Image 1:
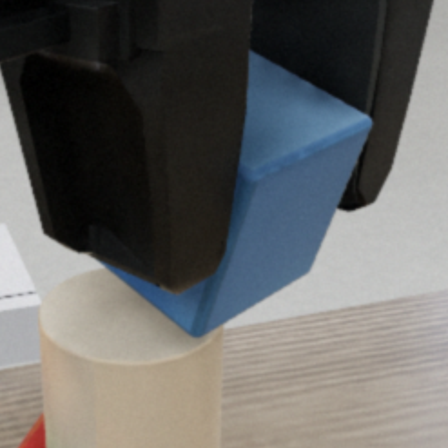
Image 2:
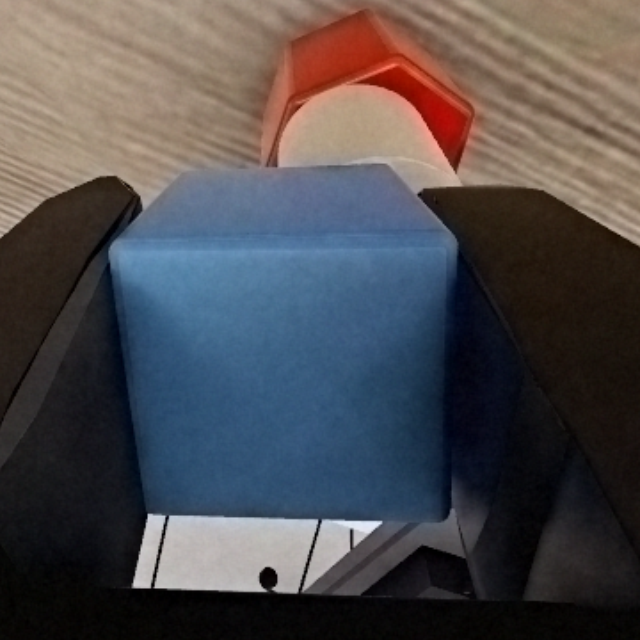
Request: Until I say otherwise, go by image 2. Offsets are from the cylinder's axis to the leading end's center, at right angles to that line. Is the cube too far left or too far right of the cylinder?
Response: left
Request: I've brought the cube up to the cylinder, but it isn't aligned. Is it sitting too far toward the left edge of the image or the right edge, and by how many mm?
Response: The left edge, 13.1 mm
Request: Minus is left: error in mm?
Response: -13.1 mm
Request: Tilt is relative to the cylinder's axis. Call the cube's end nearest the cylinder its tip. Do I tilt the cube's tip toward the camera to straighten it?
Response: Yes.
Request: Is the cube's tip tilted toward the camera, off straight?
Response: No.
